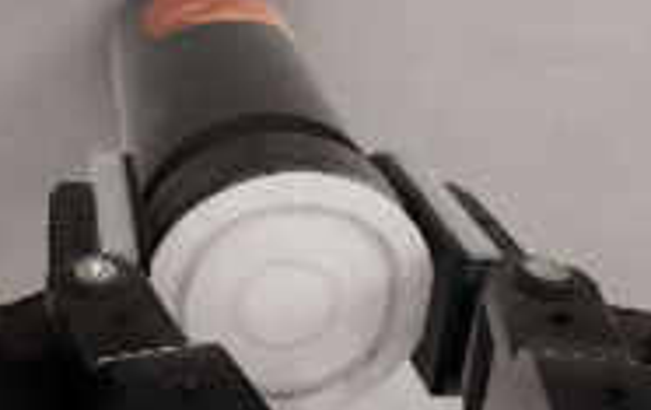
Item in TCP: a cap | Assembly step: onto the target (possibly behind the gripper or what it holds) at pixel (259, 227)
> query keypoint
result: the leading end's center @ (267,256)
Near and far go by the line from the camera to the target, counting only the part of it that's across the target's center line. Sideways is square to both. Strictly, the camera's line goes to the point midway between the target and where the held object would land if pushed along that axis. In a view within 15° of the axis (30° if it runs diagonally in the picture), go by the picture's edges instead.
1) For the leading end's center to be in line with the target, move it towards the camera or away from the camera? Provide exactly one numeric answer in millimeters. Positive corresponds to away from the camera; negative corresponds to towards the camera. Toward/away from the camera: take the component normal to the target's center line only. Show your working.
Leading end at (267,256), target at (259,227)
Gap along the axis ≈ 13.9 mm
Pushed straight on, it lands at (251,209)
Its miss has a component of 19.1 px towards the camera
Scale that way ≈ 5.38 px/mm
Offset = 19.1 / 5.38 = 3.6 mm
Final answer: 3.6
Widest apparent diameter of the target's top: 252 px
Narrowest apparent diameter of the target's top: 213 px
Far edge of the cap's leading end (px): (303,359)
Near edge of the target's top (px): (222,120)
